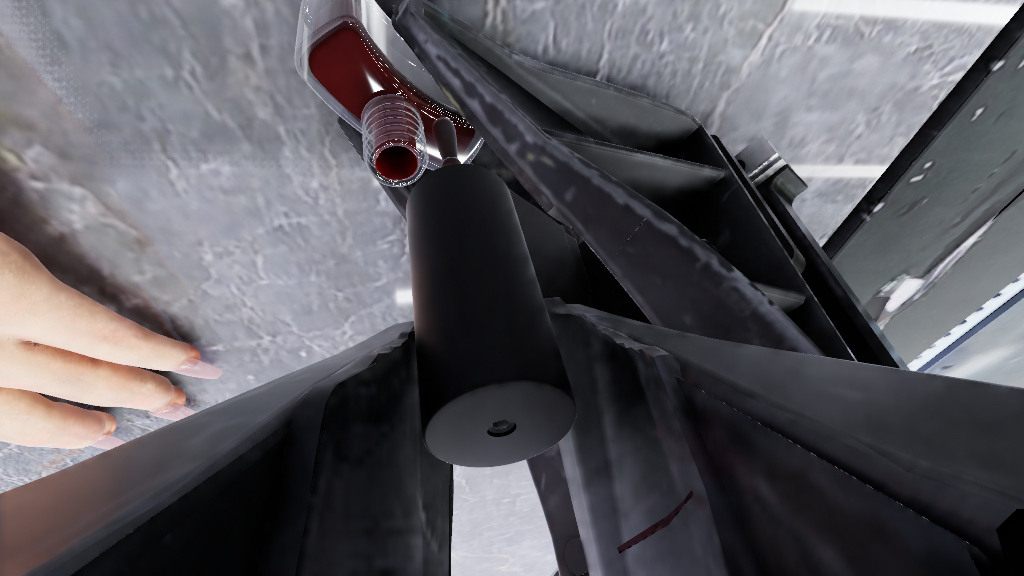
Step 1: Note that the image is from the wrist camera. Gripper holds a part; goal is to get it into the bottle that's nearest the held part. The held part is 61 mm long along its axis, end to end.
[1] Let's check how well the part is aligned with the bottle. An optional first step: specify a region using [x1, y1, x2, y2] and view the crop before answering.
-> [280, 0, 550, 270]
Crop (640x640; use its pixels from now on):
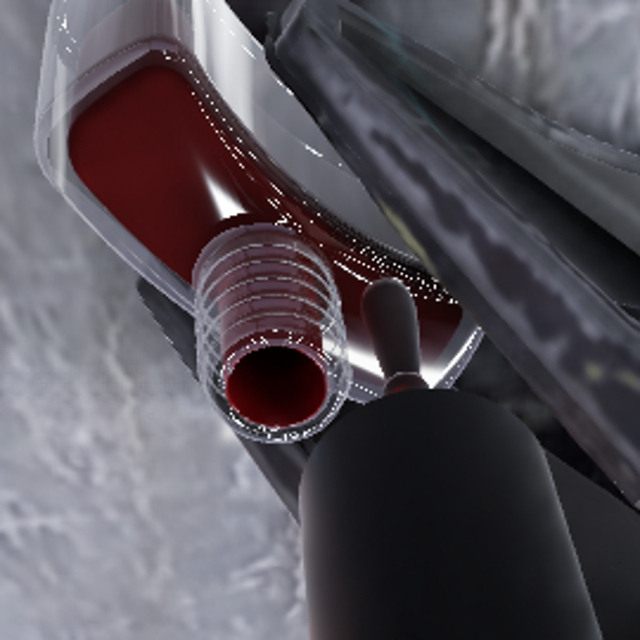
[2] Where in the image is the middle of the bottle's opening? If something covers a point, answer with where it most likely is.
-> (276, 388)
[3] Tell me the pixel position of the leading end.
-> (386, 298)
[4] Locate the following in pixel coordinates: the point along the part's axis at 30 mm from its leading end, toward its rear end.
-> (433, 549)
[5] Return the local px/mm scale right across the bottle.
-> 13.1
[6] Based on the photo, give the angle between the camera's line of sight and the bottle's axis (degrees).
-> 37.0°
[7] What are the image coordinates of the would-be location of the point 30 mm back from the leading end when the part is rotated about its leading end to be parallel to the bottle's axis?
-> (434, 589)
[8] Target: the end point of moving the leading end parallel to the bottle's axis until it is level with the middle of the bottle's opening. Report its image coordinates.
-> (385, 292)
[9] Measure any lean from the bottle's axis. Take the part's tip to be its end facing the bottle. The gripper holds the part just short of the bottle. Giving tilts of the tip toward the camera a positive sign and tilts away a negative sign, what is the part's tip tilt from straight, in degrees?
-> -6.1°
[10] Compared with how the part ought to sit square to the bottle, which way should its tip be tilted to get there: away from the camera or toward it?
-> Toward it
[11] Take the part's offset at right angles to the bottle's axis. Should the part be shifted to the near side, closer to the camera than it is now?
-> No
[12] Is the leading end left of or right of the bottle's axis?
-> Right
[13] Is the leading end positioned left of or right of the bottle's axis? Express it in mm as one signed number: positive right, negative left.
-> 8.9
